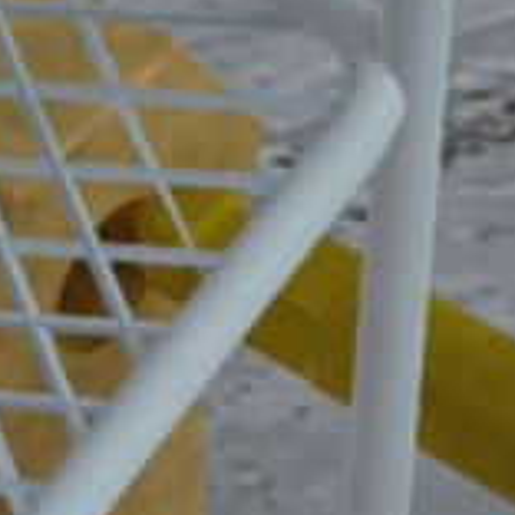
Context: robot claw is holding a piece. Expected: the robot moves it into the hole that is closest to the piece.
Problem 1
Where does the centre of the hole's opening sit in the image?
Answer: (110, 276)

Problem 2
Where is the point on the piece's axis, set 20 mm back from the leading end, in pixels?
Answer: (345, 323)

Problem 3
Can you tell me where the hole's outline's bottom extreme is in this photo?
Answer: (67, 353)

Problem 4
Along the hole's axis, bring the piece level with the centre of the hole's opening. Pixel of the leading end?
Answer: (157, 214)

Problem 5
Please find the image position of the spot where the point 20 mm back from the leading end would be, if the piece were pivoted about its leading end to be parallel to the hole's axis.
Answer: (346, 320)

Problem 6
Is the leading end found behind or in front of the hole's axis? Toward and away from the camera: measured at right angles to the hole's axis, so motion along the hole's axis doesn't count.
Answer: behind

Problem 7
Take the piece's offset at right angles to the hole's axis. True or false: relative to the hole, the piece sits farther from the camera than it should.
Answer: True

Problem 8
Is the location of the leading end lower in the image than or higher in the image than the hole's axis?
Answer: higher

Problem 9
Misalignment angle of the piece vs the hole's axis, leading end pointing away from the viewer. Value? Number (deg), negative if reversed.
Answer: 0
